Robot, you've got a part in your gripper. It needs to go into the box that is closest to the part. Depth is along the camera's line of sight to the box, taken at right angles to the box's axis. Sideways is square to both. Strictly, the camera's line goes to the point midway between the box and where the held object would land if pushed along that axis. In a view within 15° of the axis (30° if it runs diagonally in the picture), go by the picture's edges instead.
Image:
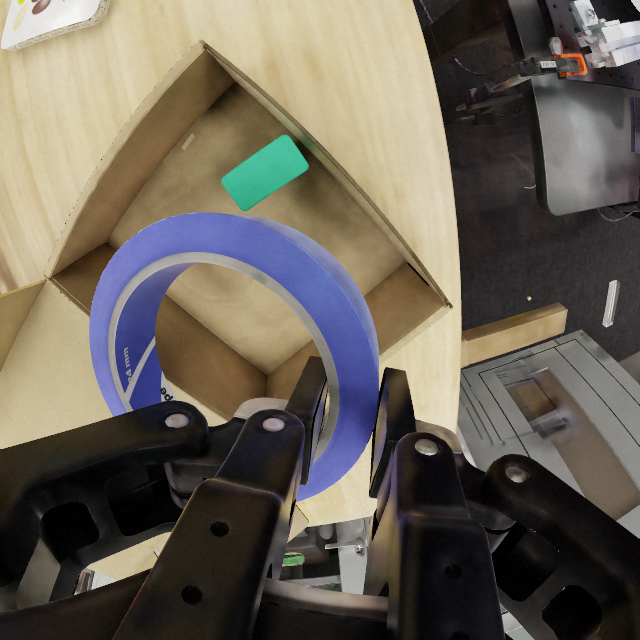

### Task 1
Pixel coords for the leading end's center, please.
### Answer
[237, 357]
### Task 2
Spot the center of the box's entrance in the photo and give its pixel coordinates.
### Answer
[228, 285]
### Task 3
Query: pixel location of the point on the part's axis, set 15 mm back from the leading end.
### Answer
[220, 374]
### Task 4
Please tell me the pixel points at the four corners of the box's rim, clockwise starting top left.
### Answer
[206, 45], [448, 301], [259, 440], [48, 279]
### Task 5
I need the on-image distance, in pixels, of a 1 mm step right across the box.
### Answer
2.1
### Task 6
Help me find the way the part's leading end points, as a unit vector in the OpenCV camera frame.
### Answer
[0.16, -0.27, 0.95]
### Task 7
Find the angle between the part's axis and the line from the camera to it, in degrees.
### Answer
33
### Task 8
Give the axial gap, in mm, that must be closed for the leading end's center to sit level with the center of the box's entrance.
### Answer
40.8 mm
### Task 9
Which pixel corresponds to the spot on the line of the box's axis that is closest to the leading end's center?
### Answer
[206, 331]
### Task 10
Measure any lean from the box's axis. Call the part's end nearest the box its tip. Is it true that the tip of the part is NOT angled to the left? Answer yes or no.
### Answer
yes
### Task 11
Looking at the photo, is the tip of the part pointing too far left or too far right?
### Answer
It's pointing too far right.
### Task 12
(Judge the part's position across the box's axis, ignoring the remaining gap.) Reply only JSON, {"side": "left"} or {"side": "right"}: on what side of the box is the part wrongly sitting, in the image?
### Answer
{"side": "right"}
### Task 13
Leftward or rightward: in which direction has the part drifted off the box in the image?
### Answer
Rightward
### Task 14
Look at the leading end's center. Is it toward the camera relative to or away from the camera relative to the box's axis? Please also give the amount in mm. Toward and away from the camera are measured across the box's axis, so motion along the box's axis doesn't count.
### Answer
6.7 mm away
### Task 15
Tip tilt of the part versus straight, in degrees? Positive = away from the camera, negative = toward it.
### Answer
+7°
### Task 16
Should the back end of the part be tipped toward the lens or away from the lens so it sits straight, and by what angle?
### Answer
Away from the lens, 7°
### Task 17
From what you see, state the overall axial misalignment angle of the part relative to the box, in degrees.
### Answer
18
